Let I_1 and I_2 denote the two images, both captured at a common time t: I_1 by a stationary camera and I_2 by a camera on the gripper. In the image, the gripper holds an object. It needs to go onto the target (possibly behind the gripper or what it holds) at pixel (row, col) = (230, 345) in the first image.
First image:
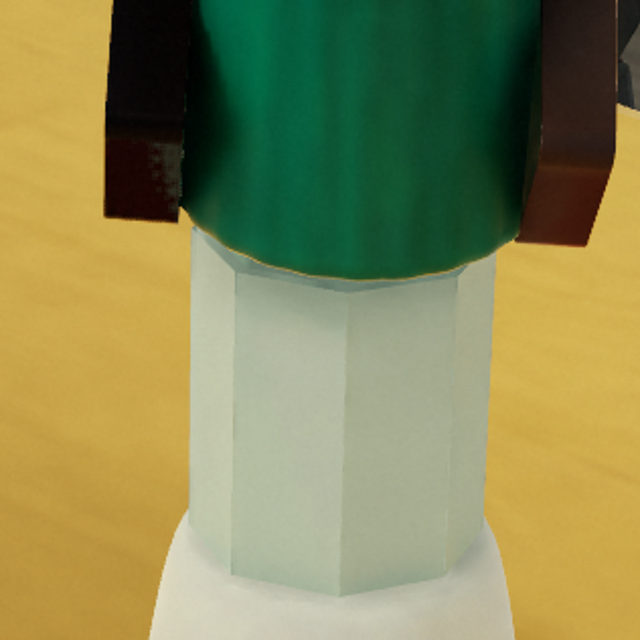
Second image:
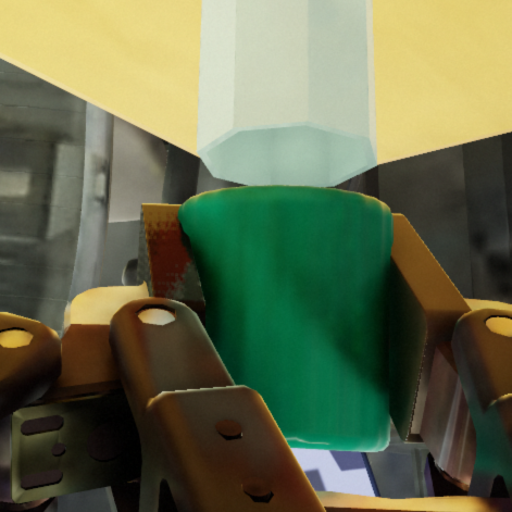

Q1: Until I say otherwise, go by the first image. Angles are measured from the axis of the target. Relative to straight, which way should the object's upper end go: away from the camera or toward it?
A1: Its upper end should go away from the camera.
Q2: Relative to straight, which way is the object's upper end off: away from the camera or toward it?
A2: Its upper end is off toward the camera.
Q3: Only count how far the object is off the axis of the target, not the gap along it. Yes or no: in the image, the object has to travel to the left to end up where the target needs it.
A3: Yes
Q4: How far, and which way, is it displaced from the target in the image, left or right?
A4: 0.9 mm right
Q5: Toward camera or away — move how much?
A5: 5.6 mm away from the camera.
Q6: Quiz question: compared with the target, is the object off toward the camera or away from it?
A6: Toward it
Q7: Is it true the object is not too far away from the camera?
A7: Yes
